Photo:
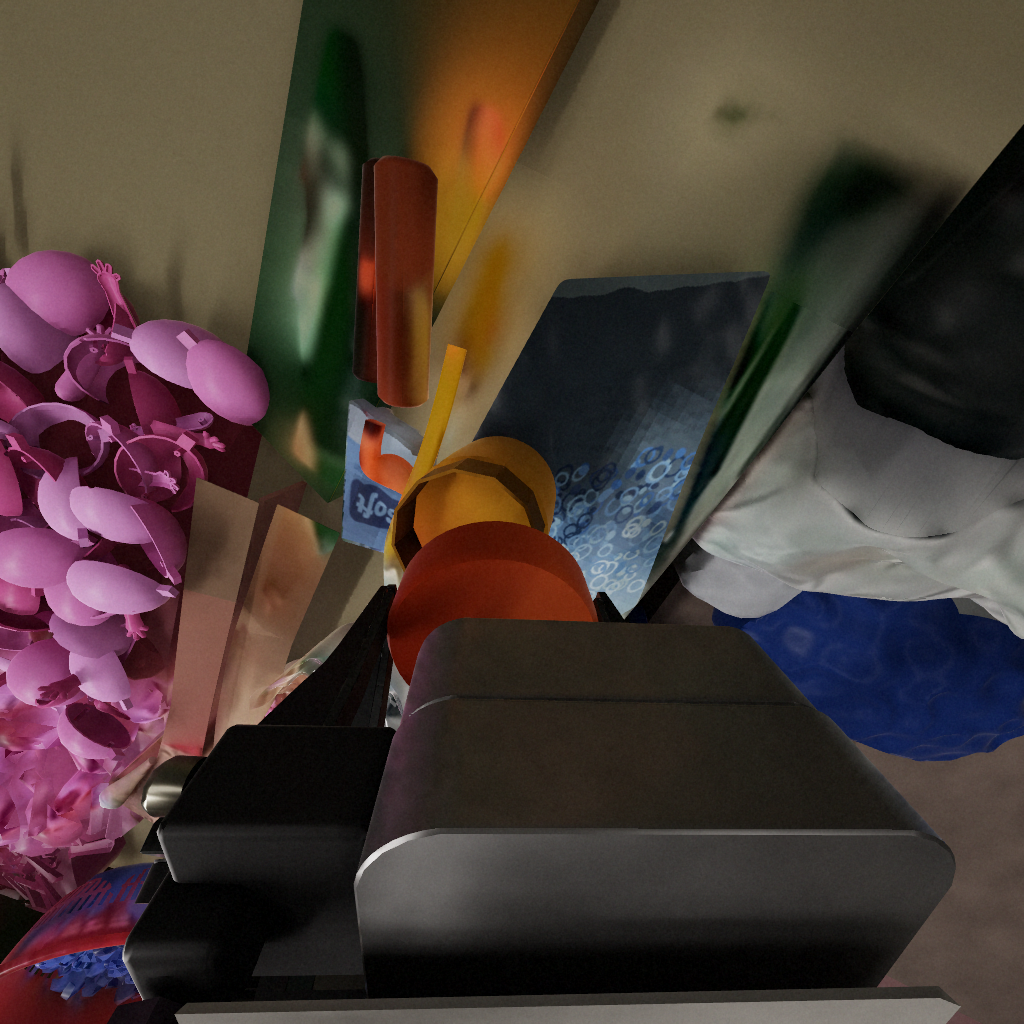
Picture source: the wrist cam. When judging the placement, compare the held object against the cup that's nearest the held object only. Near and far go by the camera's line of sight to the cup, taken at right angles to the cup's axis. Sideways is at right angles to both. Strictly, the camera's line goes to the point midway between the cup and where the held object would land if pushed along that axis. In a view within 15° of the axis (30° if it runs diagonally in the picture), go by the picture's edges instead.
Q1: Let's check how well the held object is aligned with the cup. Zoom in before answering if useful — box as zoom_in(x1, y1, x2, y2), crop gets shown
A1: zoom_in(240, 290, 690, 740)
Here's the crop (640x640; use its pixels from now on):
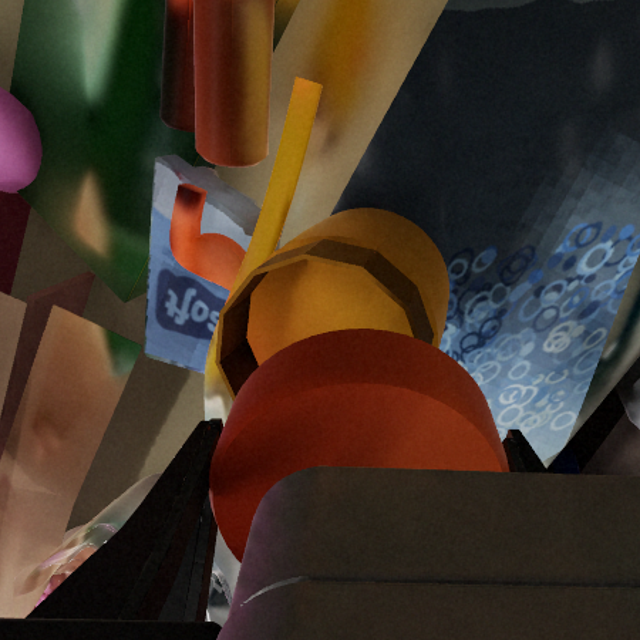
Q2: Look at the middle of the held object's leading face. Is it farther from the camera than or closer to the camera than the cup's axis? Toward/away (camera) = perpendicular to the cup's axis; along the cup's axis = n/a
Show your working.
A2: Leading end at (361, 446), cup at (318, 361)
Gap along the axis ≈ 18.6 mm
Pushed straight on, it lands at (374, 412)
Its miss has a component of 19.5 px farther from the camera
Scale that way ≈ 3.02 px/mm
Offset = 19.5 / 3.02 = 6.5 mm
Answer: farther
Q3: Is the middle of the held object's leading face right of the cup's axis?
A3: yes
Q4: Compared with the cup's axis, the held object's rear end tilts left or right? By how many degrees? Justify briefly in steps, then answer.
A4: Leading end at (361, 446)
10 mm back along its center line: (361, 470)
If it were straight, that would be at (353, 467)
The difference has a component of 8.6 px right
At about 4.02 px/mm, that's 8.6 / 4.02 = 2.1 mm
Its rear end leans asin(2.1 / 10) = 12° that way, so its leading end points left
Answer: 12 degrees right
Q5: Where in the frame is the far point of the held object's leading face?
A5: (310, 538)
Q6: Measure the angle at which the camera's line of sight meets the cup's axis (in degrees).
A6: 28
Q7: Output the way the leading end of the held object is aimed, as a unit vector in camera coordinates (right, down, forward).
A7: [-0.03, -0.41, 0.91]
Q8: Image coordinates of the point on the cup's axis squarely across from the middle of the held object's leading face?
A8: (298, 389)
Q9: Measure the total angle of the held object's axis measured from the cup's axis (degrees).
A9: 12
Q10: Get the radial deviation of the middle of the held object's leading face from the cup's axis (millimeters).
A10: 22.4
